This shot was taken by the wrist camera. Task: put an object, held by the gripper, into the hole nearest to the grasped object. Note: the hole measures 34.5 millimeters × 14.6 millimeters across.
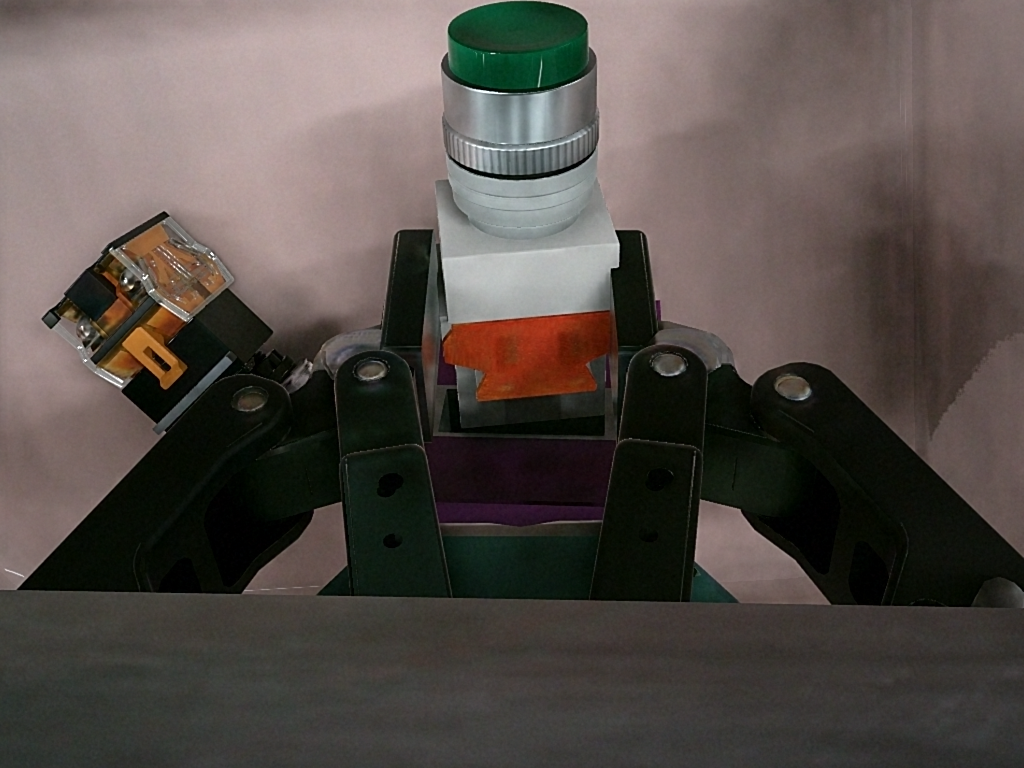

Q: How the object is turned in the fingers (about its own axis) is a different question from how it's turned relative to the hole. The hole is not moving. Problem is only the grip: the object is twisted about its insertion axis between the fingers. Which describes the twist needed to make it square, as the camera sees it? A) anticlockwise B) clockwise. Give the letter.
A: B
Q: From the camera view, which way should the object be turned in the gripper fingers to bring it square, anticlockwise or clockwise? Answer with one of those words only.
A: clockwise
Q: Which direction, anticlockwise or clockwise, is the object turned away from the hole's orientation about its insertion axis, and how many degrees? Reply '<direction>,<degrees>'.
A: anticlockwise,10.2
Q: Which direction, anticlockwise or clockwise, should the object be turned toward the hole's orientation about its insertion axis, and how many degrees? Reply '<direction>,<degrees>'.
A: clockwise,10.2
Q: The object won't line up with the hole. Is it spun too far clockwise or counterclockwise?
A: It's spun 10.2° too far counterclockwise.
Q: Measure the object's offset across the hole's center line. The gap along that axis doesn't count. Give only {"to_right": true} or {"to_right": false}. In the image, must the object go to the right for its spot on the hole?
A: {"to_right": false}
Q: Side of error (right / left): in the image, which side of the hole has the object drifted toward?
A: Right
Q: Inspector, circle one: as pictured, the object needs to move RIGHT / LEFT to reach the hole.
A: Left
